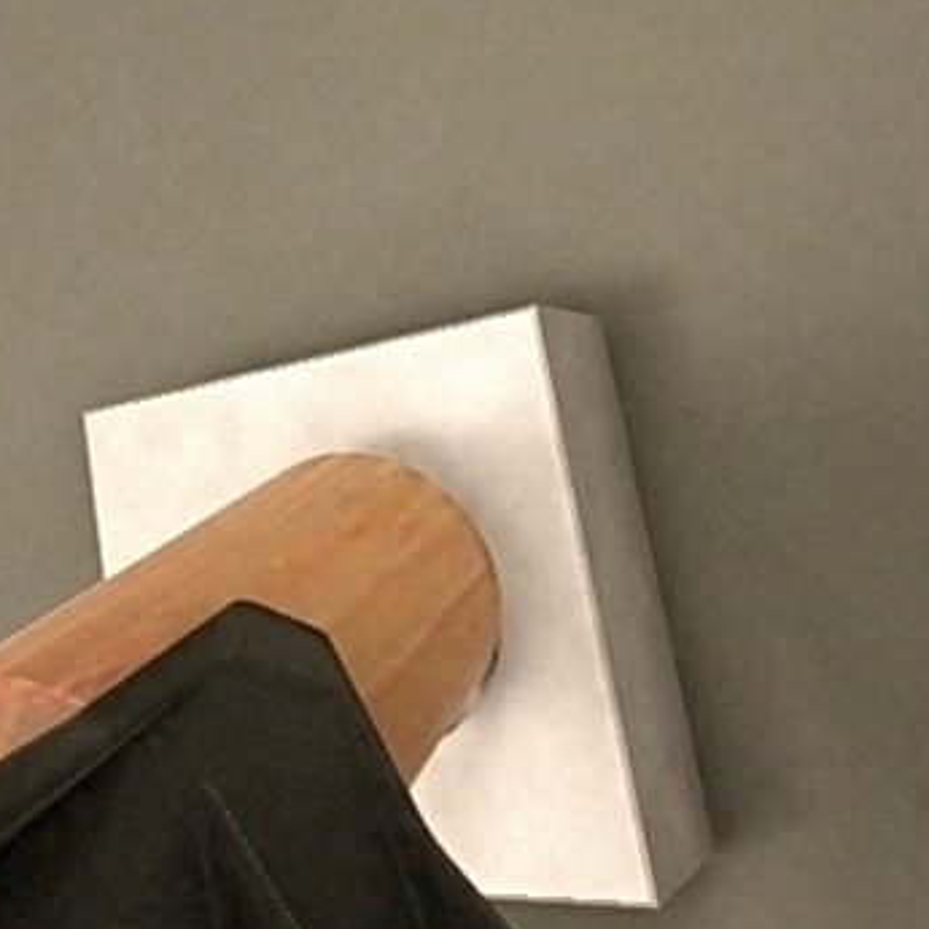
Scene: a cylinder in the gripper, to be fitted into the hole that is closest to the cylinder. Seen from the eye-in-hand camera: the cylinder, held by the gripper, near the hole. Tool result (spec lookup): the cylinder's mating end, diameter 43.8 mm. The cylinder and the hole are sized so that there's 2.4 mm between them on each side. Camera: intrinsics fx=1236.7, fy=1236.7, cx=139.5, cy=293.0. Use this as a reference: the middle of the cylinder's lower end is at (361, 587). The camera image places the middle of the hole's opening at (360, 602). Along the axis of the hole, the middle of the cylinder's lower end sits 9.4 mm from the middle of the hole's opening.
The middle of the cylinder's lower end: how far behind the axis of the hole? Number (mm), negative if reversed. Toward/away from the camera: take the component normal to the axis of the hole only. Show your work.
Leading end at (361, 587), hole at (360, 602)
Gap along the axis ≈ 9.4 mm
Pushed straight in, it lands at (389, 582)
Its miss has a component of 32.9 px toward the viewer
Scale that way ≈ 5.36 px/mm
Offset = 32.9 / 5.36 = 6.1 mm
Answer: -6.1

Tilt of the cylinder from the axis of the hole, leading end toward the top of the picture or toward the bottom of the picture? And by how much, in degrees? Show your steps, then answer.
Leading end at (361, 587)
10 mm back along its center line: (339, 609)
If it were straight, that would be at (328, 594)
The difference has a component of 16.3 px toward the bottom of the picture
At about 6.89 px/mm, that's 16.3 / 6.89 = 2.4 mm
Its tail end leans asin(2.4 / 10) = 14° that way, so its leading end points toward the top of the picture
Answer: 14° up

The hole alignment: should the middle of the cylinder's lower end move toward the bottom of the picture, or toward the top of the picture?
down

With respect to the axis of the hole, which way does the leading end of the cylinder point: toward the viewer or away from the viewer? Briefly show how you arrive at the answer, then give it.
Leading end at (361, 587)
10 mm back along its center line: (339, 609)
If it were straight, that would be at (328, 594)
The difference has a component of 5.7 px toward the viewer
At about 5.72 px/mm, that's 5.7 / 5.72 = 1.0 mm
Its tail end leans asin(1.0 / 10) = 6° that way, so its leading end points away from the viewer
Answer: away
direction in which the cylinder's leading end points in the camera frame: [0.48, -0.11, 0.87]
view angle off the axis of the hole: 30°
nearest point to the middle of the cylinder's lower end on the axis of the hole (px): (331, 609)
